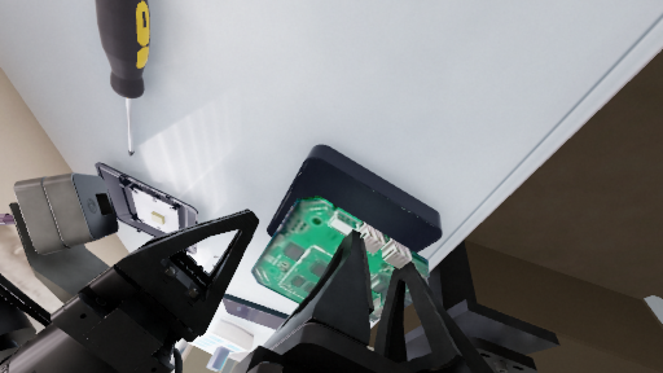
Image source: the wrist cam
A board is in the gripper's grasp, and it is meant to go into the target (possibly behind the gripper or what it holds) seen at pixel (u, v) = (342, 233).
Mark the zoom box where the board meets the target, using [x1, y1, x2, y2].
[190, 33, 530, 373]
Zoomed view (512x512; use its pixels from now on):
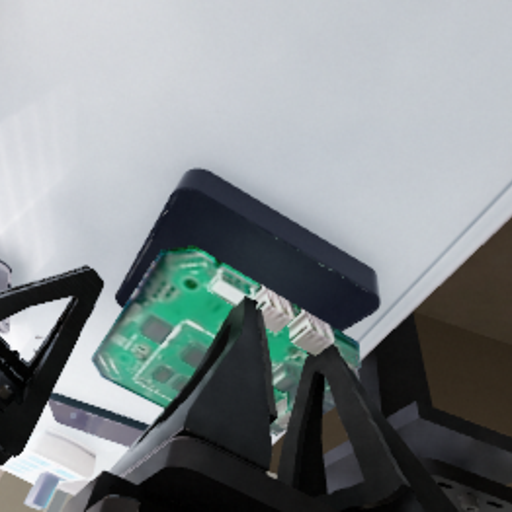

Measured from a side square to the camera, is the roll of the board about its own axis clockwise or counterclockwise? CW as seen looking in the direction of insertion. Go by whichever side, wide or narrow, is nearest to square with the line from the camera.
Clockwise

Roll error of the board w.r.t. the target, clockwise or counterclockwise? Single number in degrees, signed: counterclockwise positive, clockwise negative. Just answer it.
-1

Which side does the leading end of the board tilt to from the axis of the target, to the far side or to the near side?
Far side

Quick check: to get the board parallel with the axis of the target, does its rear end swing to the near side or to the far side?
Far side

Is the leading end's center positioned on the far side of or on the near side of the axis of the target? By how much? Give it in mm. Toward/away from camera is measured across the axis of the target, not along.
Far side, 7 mm

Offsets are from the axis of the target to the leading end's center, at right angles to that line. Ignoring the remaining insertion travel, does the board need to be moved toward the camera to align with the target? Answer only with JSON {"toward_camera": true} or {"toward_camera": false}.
{"toward_camera": true}

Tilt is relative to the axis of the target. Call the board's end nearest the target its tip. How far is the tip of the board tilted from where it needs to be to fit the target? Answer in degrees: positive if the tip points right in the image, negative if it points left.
-4°

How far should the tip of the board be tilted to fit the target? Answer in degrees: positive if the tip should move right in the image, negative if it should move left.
+4°

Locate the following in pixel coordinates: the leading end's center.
(215, 360)

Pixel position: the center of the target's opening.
(229, 302)

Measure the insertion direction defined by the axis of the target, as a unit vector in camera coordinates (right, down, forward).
[0.25, -0.63, 0.74]

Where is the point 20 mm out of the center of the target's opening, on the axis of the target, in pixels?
(221, 334)

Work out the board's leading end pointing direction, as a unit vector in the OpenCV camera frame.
[0.15, -0.50, 0.85]

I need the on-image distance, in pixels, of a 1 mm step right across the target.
1.9

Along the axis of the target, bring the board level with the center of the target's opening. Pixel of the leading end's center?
(229, 311)
